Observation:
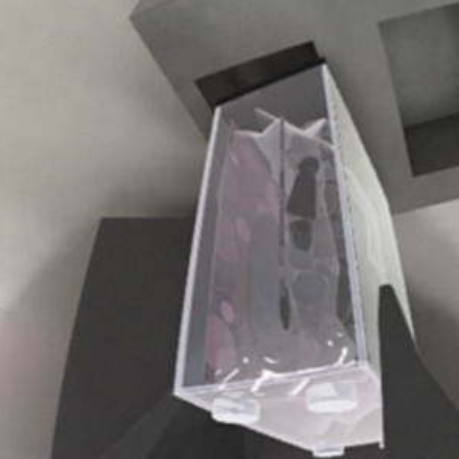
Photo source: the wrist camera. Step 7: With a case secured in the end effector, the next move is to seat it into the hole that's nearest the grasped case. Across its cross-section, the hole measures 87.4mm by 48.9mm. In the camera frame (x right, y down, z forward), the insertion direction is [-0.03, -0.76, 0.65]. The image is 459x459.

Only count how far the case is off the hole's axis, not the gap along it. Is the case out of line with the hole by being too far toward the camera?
No
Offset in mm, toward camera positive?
-5.3 mm
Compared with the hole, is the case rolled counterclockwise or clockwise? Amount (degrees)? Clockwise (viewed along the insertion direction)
5° counterclockwise
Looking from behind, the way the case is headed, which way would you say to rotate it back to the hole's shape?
Clockwise.
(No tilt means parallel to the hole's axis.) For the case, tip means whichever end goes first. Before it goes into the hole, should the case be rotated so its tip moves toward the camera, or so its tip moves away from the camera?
It should be rotated so its tip moves toward the camera.
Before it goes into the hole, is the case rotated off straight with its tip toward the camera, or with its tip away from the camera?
It's rotated with its tip away from the camera.
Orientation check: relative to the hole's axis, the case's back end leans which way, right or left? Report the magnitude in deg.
0°
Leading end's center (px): (311, 152)
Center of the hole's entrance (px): (289, 140)
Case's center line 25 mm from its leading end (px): (314, 193)
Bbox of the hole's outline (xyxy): [193, 40, 365, 212]
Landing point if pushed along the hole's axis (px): (310, 148)
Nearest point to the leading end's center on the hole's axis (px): (289, 144)
